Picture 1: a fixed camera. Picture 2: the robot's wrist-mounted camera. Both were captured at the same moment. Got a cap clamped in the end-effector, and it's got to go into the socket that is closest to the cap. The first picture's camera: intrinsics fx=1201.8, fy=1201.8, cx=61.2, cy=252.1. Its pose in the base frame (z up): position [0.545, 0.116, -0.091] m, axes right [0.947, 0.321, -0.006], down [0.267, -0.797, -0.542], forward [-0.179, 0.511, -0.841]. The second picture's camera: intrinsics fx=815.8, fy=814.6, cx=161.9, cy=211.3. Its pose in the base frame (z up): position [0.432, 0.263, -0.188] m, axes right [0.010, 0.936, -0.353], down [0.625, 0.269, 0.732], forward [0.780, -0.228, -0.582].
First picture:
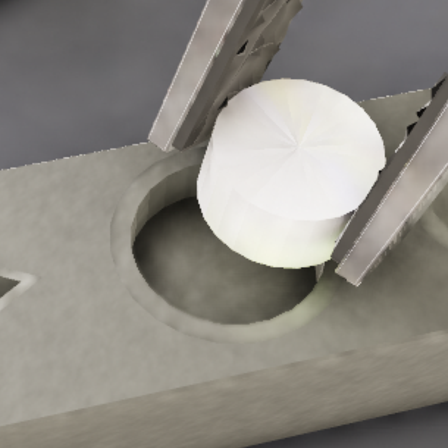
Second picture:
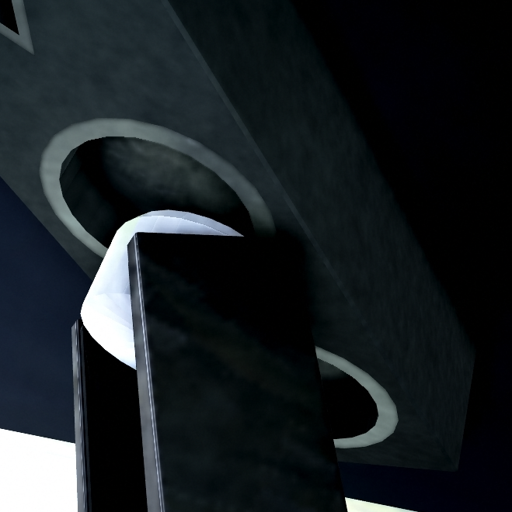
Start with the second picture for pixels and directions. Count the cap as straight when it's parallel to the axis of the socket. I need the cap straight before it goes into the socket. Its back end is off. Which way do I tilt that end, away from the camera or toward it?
Toward the camera.
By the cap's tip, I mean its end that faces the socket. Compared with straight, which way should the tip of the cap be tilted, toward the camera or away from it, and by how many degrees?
Away from the camera, 3.8°
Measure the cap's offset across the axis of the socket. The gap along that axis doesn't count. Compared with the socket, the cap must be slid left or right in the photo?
Left
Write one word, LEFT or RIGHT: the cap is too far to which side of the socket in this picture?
RIGHT
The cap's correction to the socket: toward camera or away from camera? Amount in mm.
Toward camera, 4 mm.
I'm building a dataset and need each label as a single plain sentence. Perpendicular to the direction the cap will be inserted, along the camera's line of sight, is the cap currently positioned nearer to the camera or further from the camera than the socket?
It is positioned further from the camera.
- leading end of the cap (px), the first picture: [278, 202]
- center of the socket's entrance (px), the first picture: [228, 239]
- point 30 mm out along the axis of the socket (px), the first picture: [250, 129]
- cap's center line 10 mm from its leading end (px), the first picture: [290, 169]
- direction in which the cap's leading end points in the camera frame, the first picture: [-0.05, 0.51, 0.86]
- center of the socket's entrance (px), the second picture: [154, 213]
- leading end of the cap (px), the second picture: [201, 261]
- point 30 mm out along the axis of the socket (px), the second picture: [77, 370]
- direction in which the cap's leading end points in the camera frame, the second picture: [0.37, -0.76, 0.53]
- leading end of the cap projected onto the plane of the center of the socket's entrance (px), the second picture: [205, 251]
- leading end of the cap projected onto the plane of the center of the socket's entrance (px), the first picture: [276, 209]
